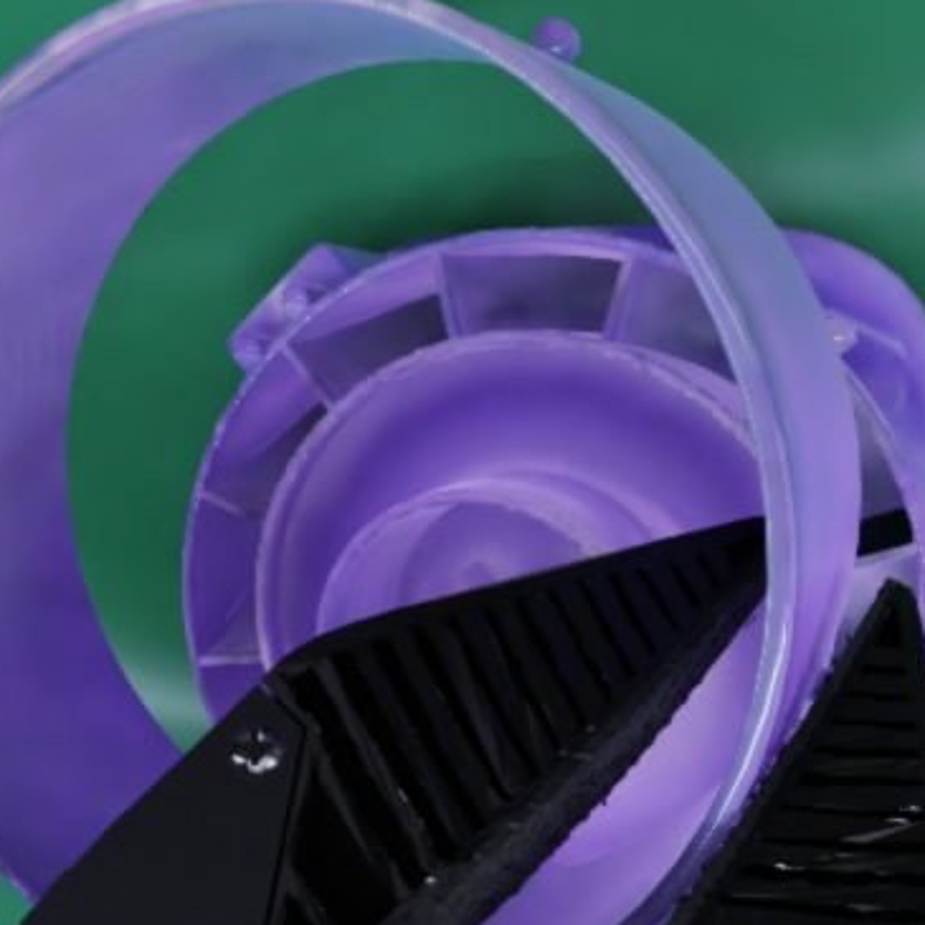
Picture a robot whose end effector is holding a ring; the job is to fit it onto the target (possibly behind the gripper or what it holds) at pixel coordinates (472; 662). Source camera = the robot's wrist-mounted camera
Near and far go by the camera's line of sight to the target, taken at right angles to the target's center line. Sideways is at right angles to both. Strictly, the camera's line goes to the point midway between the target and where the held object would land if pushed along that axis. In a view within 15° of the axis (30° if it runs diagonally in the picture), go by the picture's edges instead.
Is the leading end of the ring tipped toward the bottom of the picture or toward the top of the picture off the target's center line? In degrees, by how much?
1° up

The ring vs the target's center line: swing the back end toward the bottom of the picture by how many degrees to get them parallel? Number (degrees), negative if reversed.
-1

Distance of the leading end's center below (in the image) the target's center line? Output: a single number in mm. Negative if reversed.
-27.4

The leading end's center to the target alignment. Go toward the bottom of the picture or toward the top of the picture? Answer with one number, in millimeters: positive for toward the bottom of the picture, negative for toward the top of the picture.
27.4
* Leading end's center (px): (393, 486)
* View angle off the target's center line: 27°
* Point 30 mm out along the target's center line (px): (374, 727)

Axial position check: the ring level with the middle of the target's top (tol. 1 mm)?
Yes
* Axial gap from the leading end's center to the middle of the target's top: 1.0 mm
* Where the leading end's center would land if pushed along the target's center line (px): (396, 485)
